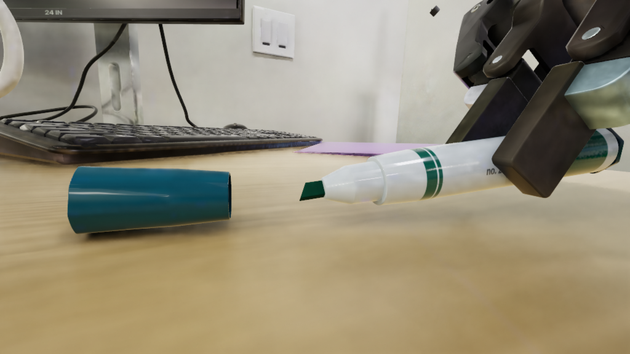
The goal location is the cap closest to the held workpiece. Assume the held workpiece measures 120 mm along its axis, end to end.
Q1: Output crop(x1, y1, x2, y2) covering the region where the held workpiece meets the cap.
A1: crop(180, 90, 410, 320)
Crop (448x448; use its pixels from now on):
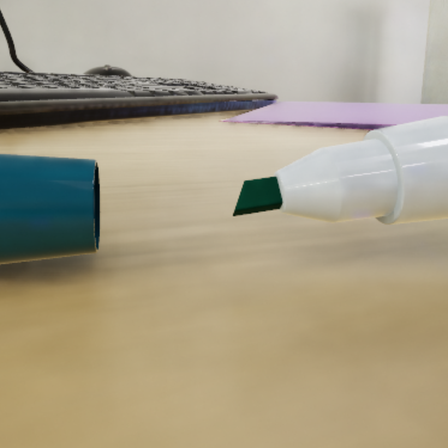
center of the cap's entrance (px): (97, 205)
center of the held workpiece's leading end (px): (231, 205)
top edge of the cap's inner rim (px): (96, 162)
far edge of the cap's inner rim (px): (99, 205)
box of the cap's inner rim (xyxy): [93, 162, 99, 250]
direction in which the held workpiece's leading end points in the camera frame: [-0.96, 0.13, -0.24]
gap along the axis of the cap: 19 mm
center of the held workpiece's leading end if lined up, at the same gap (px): (227, 202)
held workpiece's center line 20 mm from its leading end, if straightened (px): (355, 202)
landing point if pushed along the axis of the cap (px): (95, 209)

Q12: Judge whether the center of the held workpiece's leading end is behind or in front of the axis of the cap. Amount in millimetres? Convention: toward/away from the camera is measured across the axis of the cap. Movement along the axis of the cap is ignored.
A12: Unclear from this view: somewhere between 11 mm in front and 0 mm. I'd look again from closer, or from another side.

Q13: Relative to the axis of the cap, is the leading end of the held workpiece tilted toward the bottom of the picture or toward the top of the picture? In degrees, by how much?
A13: 7° down

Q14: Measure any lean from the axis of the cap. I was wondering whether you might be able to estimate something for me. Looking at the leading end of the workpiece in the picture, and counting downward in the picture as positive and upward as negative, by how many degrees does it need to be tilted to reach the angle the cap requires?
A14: -7°
